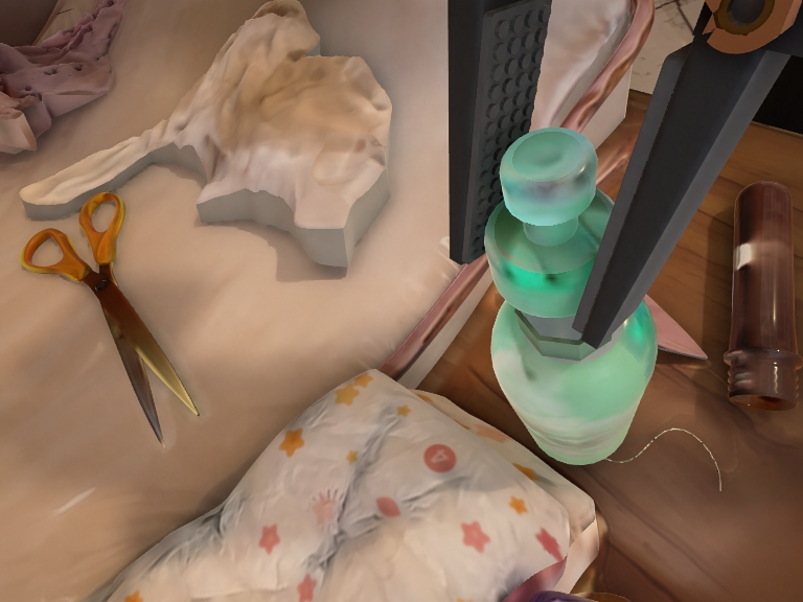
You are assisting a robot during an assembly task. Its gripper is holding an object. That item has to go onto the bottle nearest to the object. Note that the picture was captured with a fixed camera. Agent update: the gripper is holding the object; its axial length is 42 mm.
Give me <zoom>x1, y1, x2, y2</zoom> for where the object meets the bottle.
<zoom>370, 130, 640, 400</zoom>
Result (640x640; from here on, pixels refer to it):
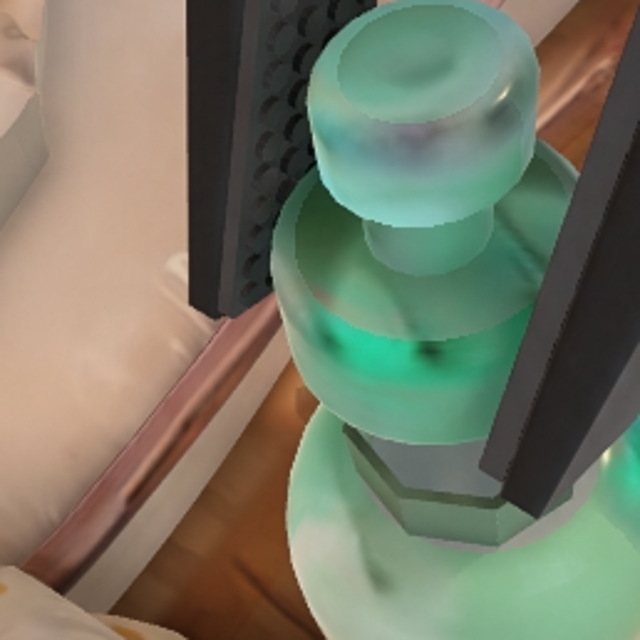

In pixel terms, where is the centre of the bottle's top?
(461, 401)

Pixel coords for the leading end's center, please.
(433, 319)

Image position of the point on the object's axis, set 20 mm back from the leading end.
(427, 216)

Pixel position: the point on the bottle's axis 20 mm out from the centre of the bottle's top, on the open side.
(452, 322)

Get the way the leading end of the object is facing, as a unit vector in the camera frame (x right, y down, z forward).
[0.30, 0.46, 0.83]

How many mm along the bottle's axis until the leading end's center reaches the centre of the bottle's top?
6.1 mm

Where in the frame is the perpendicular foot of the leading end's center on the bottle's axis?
(458, 379)

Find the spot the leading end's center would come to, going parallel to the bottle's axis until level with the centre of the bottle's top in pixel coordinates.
(436, 342)

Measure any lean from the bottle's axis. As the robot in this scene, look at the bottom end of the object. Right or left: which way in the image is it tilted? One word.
left

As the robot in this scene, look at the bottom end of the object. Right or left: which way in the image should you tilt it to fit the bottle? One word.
right

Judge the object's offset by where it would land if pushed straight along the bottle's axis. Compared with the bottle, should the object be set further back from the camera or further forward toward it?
Further forward

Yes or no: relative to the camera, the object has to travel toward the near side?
Yes

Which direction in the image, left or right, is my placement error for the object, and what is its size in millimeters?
Left, 2.0 mm

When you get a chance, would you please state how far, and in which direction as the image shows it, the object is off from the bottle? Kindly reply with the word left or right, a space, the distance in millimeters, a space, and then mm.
left 2.0 mm

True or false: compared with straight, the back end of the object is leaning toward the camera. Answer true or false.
false
